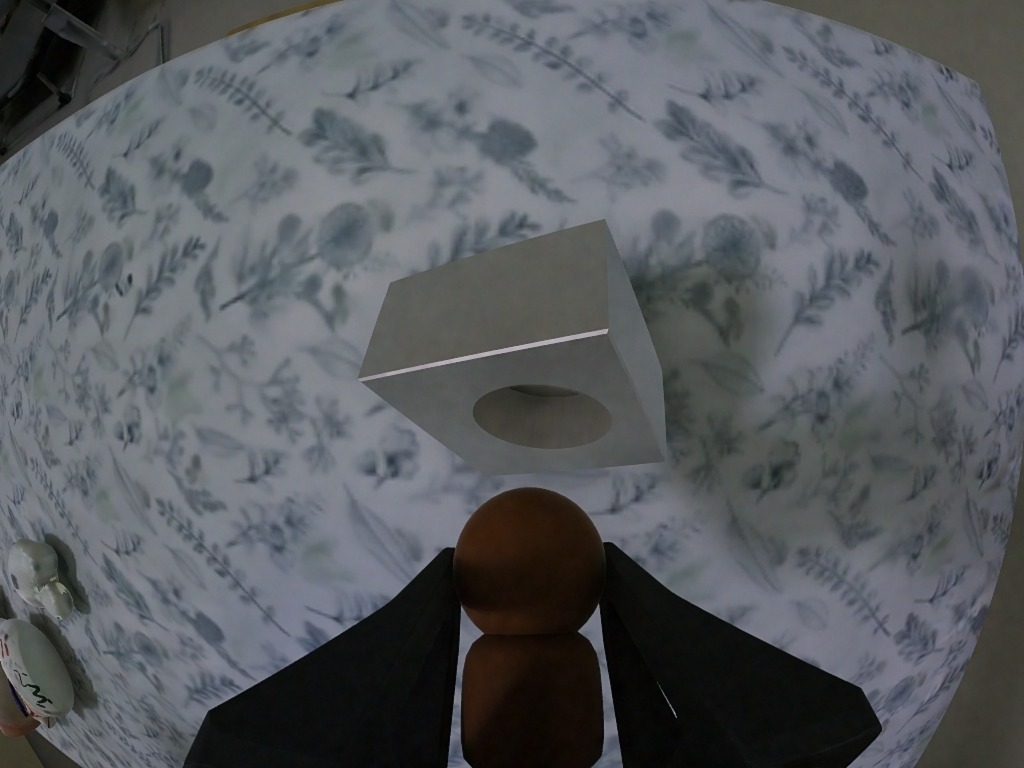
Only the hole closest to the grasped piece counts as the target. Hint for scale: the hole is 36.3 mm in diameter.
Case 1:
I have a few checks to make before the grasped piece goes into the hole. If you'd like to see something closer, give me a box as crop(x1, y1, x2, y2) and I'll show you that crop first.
crop(200, 238, 730, 768)
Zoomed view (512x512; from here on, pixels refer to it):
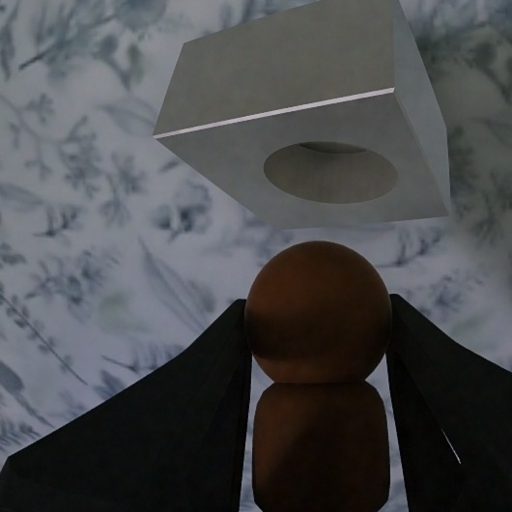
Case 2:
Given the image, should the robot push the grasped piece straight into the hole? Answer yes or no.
No. Tilt the grasped piece's back end 7.0 degrees to the left, pivoting on its leading end. Move the grasped piece 2 mm to the right and 2 mm toward the viewer. Then push it straight in.
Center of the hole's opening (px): (330, 176)
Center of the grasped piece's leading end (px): (316, 243)
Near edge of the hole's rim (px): (334, 142)
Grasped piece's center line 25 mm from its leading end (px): (319, 341)
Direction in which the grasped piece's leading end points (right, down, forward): [-0.01, -0.87, 0.49]
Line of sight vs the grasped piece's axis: 73.9 degrees
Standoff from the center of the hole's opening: 19 mm
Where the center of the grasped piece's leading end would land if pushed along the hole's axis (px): (322, 178)
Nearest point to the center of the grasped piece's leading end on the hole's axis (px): (324, 242)
